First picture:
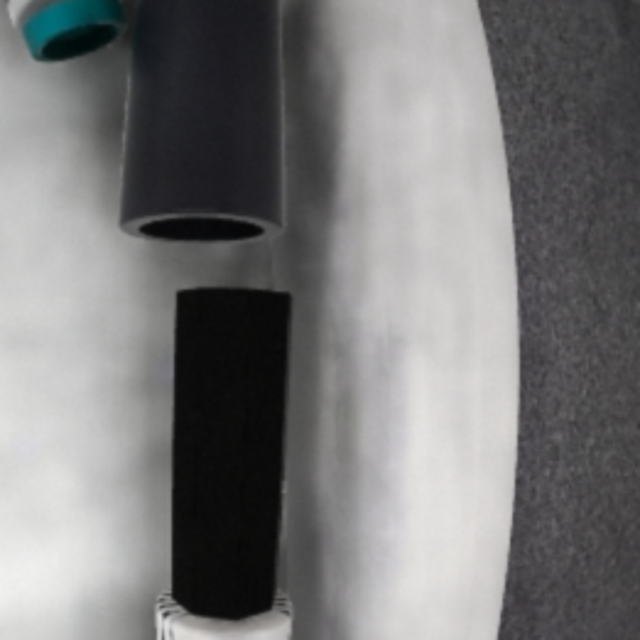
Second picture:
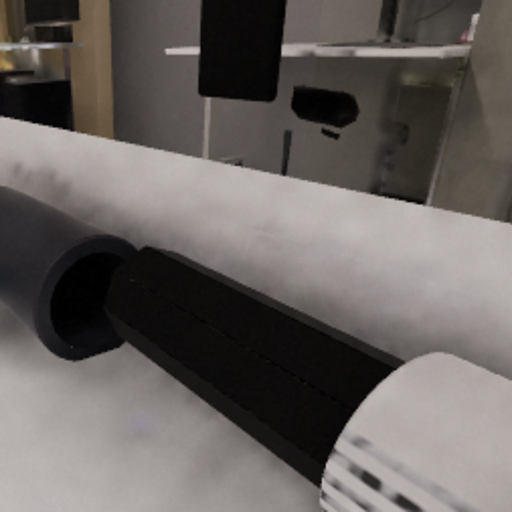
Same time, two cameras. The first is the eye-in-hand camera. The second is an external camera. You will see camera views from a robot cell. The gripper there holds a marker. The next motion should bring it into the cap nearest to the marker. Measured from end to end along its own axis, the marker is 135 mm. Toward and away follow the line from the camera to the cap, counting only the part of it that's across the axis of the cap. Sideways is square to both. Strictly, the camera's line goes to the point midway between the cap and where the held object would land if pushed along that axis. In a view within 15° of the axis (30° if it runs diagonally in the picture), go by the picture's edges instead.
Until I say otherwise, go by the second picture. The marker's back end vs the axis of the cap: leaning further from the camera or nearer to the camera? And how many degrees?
Nearer, 1 deg
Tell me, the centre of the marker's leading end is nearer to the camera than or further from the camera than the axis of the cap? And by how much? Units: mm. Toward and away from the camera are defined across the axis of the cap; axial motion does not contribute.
Further, 1 mm
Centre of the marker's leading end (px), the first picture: (235, 293)
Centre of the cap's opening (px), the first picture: (201, 227)
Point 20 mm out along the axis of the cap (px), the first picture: (198, 389)
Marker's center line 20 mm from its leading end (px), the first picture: (229, 461)
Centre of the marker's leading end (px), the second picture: (146, 293)
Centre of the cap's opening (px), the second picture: (95, 301)
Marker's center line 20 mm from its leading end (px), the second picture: (245, 354)
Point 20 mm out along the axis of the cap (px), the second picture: (175, 357)
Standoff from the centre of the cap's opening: 8 mm
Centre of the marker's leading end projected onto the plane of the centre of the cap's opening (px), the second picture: (115, 274)
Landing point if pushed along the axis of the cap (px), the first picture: (237, 224)
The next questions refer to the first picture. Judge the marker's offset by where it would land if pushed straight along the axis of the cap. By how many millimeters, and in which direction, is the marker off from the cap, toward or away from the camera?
3 mm toward the camera
